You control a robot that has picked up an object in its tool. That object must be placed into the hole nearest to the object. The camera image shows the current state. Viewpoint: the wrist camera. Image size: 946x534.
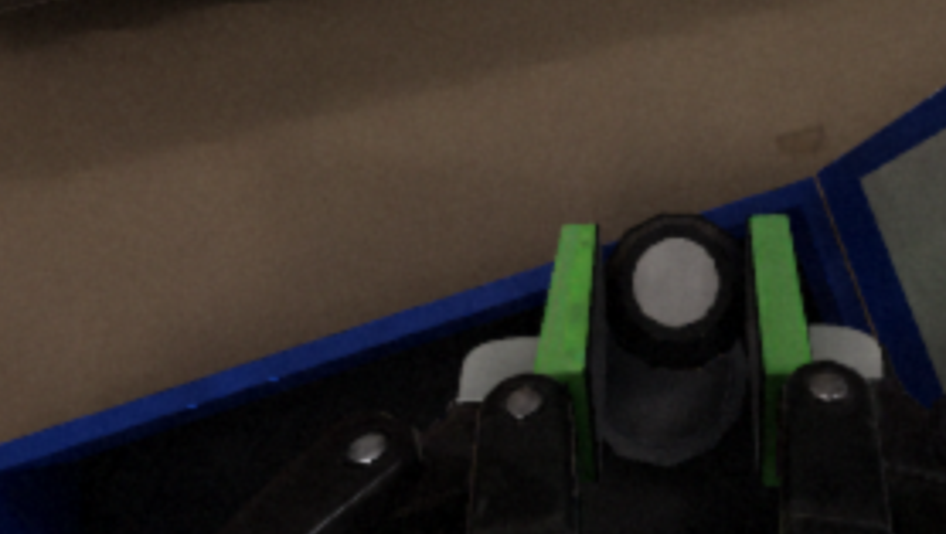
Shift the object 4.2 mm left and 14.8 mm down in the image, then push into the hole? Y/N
No. Tilt the object's rear end 3° down in the image, pivoting on its leading end. Then make that move, and slide it straight in.
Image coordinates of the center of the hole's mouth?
(662, 371)
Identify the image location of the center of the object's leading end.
(678, 297)
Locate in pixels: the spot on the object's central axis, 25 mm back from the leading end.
(676, 281)
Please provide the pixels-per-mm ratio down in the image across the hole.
4.7
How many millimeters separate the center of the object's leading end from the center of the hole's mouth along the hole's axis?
Can't tell exactly when looking along the axis: roughly 20 to 41 mm. A side view would settle it.
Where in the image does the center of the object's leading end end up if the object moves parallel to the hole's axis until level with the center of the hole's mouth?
(681, 303)
